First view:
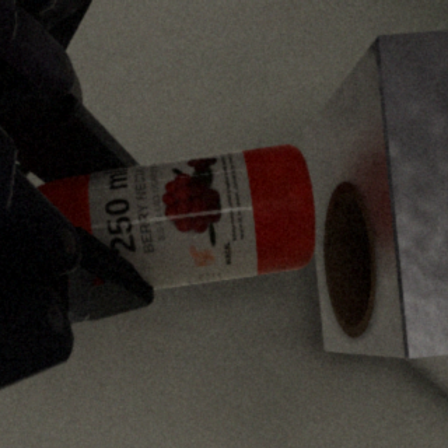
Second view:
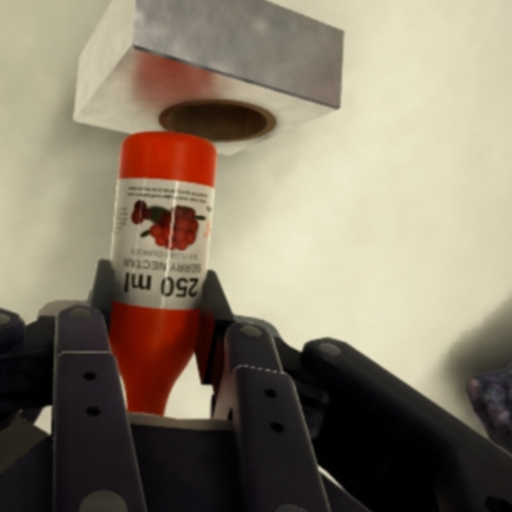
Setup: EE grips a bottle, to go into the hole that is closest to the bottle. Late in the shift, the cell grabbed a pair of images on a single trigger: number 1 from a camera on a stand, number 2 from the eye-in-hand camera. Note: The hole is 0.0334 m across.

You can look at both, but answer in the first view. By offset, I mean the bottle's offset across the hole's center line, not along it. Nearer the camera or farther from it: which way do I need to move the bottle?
Nearer the camera.

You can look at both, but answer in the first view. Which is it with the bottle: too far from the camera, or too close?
Too far from the camera, 5 mm.

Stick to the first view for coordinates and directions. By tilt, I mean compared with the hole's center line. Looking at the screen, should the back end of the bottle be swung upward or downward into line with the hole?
upward

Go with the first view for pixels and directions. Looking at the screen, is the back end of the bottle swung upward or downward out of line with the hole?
downward

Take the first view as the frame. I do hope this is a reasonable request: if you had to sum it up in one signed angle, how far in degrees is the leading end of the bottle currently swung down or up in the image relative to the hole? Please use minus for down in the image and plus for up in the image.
+2.9°

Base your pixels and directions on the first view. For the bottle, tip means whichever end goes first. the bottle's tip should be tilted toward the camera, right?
no

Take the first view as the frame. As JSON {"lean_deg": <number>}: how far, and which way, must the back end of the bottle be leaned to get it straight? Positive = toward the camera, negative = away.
{"lean_deg": 5.5}

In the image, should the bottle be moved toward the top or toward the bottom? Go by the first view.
Bottom
